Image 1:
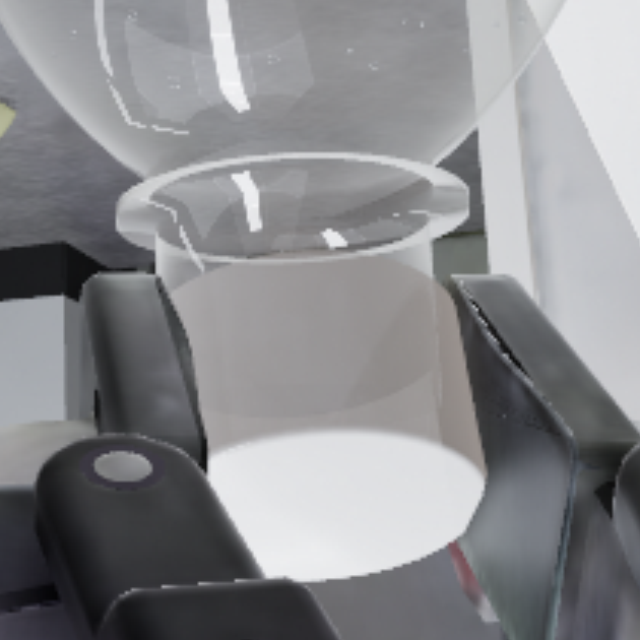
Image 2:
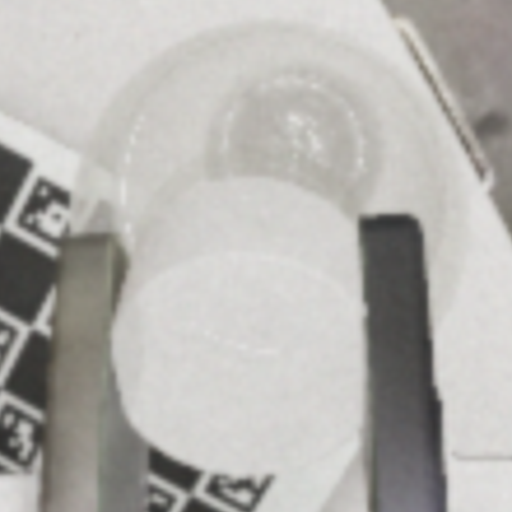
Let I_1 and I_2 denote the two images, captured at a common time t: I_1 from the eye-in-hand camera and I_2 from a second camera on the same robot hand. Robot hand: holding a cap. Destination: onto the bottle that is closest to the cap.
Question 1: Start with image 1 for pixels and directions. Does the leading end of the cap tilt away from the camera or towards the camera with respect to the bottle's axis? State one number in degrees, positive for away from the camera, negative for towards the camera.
19

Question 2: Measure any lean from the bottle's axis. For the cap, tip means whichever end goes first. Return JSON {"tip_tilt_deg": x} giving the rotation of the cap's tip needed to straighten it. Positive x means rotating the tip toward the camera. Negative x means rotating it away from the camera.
{"tip_tilt_deg": 19}

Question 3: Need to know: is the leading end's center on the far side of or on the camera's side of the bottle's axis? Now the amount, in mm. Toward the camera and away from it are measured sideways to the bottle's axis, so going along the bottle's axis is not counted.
0.5 mm to the camera's side
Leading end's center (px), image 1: (296, 340)
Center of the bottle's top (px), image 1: (290, 225)
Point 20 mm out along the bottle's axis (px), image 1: (300, 435)
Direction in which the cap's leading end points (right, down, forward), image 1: [0.00, -0.81, 0.59]
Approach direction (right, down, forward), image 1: [0.00, -0.96, 0.28]
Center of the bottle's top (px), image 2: (254, 268)
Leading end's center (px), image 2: (250, 289)
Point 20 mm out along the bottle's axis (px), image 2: (244, 300)
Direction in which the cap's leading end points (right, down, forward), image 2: [0.07, -0.51, 0.86]
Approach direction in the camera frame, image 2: [0.10, -0.19, 0.98]
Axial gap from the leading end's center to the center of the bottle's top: 11.2 mm
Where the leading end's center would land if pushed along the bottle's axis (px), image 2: (255, 272)
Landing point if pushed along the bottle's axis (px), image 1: (290, 224)
